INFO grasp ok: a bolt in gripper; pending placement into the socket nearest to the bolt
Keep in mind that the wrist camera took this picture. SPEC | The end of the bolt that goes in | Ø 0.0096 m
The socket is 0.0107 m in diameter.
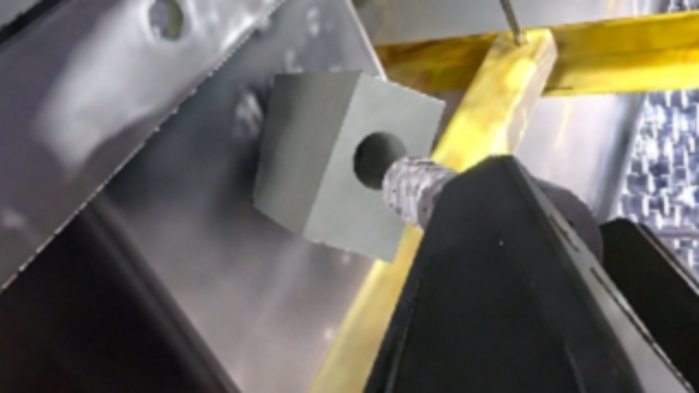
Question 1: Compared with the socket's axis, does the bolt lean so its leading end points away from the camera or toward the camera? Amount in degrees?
2 deg away
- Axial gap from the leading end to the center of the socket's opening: 22.4 mm
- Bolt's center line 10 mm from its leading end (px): [431, 196]
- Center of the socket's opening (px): [380, 160]
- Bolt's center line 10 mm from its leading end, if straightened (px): [435, 192]
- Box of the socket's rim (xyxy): [352, 131, 407, 190]
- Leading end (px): [410, 185]
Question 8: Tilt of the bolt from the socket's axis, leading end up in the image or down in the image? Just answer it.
Up
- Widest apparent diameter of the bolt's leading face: 63 px
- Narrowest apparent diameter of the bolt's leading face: 56 px
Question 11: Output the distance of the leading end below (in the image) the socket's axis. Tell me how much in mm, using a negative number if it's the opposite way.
2.6
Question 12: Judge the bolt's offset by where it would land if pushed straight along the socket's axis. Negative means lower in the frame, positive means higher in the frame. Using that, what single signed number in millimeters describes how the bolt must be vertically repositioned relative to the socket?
+2.6 mm
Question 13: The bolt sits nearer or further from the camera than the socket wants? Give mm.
Nearer, 2.5 mm.
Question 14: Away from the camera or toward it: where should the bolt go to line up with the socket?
Away from it
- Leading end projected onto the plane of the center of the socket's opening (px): [364, 171]
